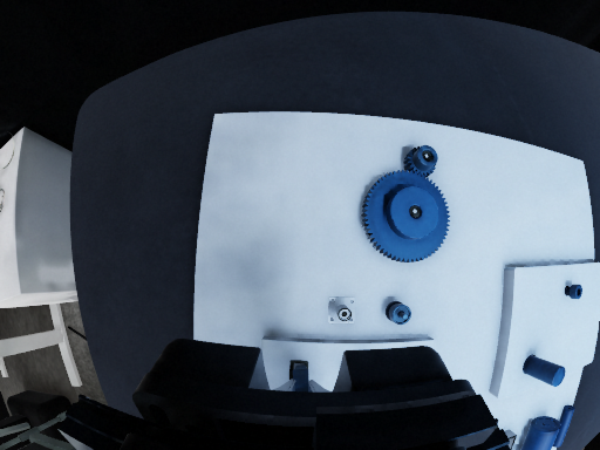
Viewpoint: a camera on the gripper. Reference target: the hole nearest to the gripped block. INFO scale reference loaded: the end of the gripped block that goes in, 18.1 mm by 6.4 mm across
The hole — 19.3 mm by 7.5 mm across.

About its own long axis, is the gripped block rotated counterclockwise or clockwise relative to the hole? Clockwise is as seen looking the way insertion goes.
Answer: counterclockwise
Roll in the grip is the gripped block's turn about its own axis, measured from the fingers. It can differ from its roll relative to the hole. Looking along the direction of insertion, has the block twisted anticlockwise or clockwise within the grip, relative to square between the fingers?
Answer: anticlockwise
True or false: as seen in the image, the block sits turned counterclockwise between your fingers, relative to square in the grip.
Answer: True
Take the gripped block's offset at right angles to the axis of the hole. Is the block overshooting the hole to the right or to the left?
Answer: right
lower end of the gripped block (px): [302, 377]
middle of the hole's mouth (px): [298, 376]
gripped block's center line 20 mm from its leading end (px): [301, 391]
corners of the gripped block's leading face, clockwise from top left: [296, 365], [306, 364], [308, 389], [298, 389]
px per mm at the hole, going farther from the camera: 1.3
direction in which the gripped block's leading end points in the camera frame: [0.02, 0.14, 0.99]
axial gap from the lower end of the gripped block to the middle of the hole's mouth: 1 mm
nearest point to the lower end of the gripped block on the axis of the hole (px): [298, 377]
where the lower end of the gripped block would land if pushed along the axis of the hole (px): [302, 376]
